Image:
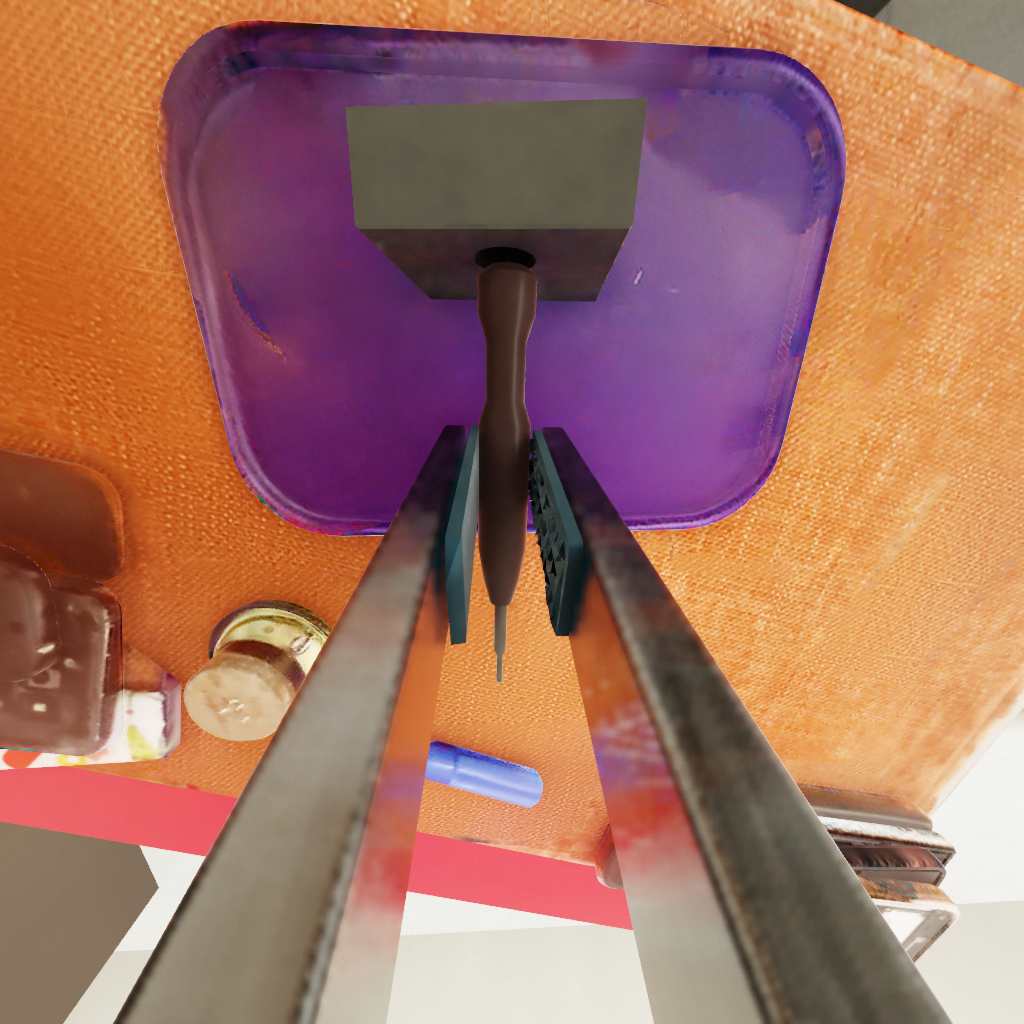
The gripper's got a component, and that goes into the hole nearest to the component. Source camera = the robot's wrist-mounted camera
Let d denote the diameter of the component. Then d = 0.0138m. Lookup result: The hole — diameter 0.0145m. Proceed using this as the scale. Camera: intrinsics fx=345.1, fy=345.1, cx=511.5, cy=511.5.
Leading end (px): [507, 270]
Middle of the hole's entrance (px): [505, 260]
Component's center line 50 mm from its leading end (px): [503, 481]
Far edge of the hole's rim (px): [504, 272]
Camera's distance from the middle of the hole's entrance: 10.0 cm
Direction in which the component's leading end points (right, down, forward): [0.03, -0.96, -0.29]
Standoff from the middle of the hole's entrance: 2.6 mm
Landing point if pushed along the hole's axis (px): [508, 257]
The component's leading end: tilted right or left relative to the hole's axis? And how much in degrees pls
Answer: Left, 1°
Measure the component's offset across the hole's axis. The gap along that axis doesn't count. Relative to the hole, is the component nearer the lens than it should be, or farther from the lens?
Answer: Nearer
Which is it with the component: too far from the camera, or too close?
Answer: Too close to the camera, 1.8 mm.
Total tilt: 1°
